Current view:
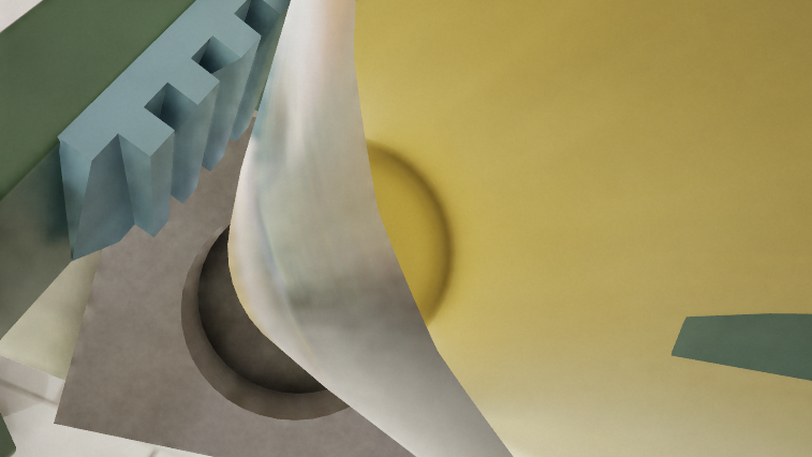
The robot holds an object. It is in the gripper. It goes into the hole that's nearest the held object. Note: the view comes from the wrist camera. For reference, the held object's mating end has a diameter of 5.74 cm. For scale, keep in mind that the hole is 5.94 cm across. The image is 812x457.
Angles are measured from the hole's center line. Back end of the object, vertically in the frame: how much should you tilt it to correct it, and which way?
9°, down
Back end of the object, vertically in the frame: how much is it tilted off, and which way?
9°, up
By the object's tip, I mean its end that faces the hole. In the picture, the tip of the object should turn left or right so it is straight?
right
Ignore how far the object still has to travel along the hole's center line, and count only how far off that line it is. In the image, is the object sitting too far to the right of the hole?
Yes
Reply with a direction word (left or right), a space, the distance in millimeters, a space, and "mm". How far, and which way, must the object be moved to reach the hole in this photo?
left 12.1 mm
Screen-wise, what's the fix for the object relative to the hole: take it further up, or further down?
Take it further down on the screen.
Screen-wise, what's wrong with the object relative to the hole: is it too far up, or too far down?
It's too far up on the screen.
